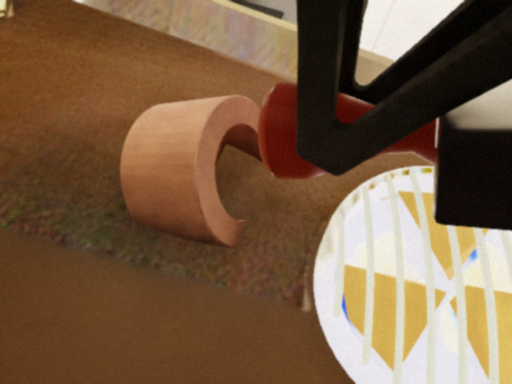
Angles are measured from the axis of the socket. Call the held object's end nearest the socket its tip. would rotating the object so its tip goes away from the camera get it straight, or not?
yes
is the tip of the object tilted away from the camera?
no
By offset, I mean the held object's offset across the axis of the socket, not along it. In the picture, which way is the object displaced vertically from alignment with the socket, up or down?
Up
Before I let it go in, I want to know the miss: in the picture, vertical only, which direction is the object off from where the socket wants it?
Up
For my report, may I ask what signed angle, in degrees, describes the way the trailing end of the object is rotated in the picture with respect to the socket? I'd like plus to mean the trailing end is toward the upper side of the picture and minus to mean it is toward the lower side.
-3.4°
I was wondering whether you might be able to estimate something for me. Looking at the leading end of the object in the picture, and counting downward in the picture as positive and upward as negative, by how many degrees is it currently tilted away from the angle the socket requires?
-3.4°
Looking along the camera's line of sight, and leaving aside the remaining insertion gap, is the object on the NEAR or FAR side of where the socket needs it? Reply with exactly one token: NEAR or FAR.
NEAR
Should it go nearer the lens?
No
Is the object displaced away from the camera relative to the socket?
No
